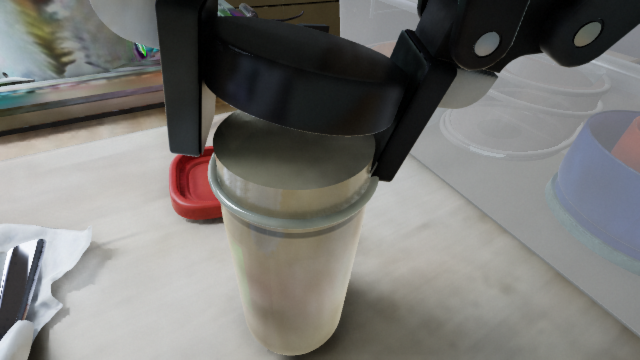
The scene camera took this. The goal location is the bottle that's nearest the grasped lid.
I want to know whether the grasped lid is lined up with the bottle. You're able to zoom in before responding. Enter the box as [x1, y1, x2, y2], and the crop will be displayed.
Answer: [130, 0, 440, 310]
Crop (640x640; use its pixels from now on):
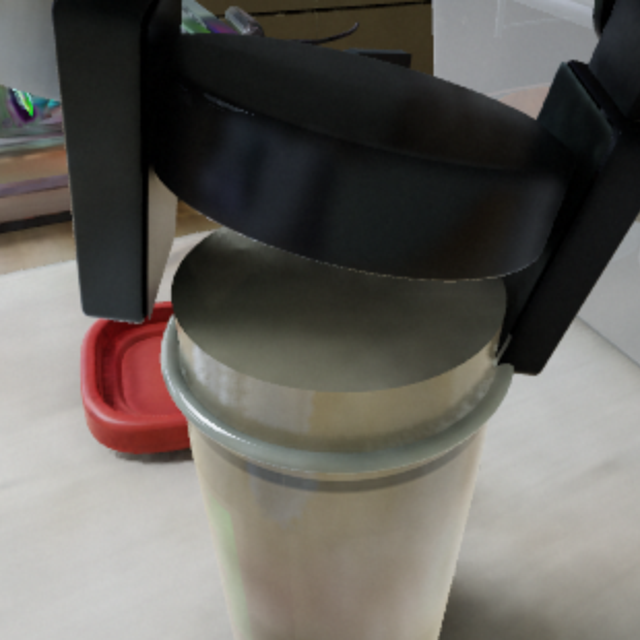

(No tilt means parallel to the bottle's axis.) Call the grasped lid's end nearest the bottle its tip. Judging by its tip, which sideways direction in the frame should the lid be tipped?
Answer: Right

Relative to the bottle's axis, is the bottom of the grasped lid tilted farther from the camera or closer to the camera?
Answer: Closer

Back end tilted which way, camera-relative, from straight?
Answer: Away from the camera.

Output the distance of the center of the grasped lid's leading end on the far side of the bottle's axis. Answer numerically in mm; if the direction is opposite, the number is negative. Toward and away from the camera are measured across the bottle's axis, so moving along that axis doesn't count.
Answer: 3

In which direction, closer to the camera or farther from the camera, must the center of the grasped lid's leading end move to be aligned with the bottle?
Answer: Closer
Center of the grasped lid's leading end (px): (357, 185)
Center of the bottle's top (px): (342, 279)
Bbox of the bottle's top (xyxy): [172, 202, 506, 392]
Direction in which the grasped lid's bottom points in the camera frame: [-0.24, 0.80, 0.55]
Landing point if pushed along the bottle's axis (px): (354, 265)
